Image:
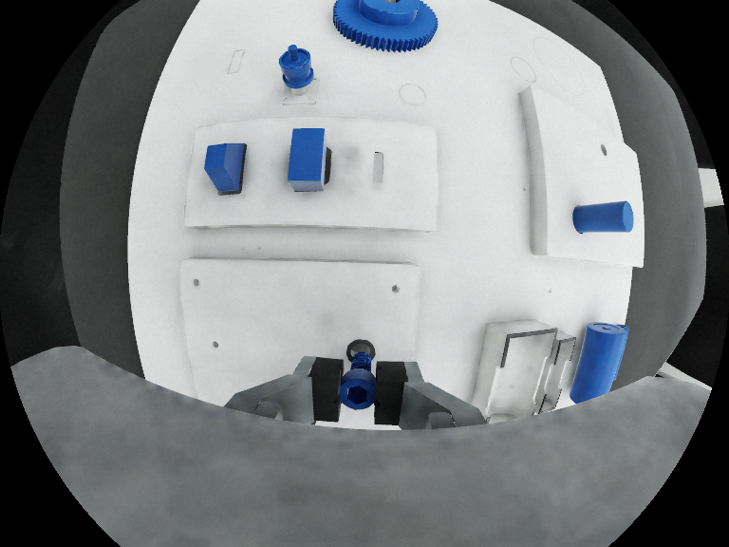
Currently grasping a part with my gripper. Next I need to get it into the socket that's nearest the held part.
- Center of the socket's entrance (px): x=360, y=352
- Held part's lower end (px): x=361, y=360
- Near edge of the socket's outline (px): x=359, y=343
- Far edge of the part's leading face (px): x=363, y=368
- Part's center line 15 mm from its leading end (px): x=359, y=375
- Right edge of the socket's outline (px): x=370, y=350
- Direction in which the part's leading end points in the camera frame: [0.04, -0.08, 1.00]
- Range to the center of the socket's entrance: 11.4 cm
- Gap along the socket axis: 3 mm
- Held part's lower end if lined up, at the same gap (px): x=361, y=355
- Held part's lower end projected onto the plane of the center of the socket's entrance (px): x=361, y=356

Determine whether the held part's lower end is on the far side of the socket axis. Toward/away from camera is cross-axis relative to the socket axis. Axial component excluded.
Yes

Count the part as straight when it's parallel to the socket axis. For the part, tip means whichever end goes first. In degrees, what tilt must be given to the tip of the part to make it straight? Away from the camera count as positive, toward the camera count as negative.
-3°

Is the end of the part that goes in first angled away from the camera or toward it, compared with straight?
away
